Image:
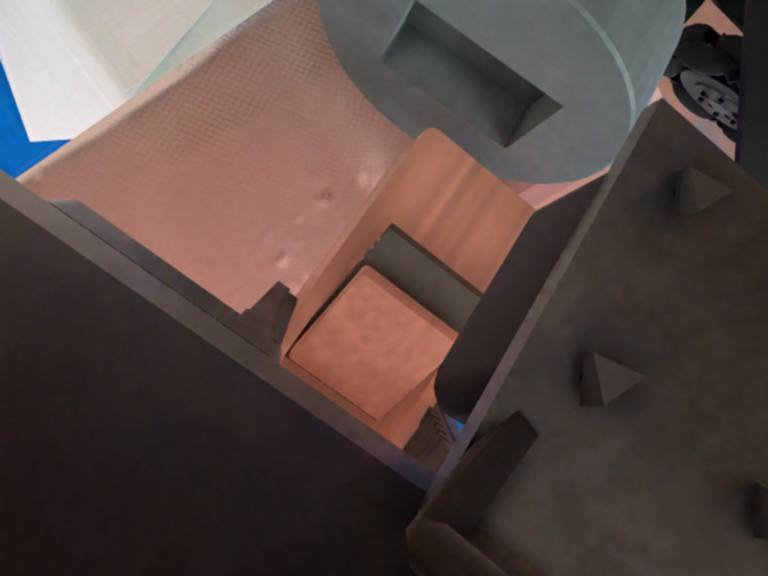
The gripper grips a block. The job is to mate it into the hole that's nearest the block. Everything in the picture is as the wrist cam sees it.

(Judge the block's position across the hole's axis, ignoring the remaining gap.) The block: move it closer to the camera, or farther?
Closer

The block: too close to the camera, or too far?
Too far

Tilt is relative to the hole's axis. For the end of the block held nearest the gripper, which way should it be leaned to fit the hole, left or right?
right

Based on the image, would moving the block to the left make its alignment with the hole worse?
No

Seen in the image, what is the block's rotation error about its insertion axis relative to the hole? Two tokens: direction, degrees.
clockwise 2
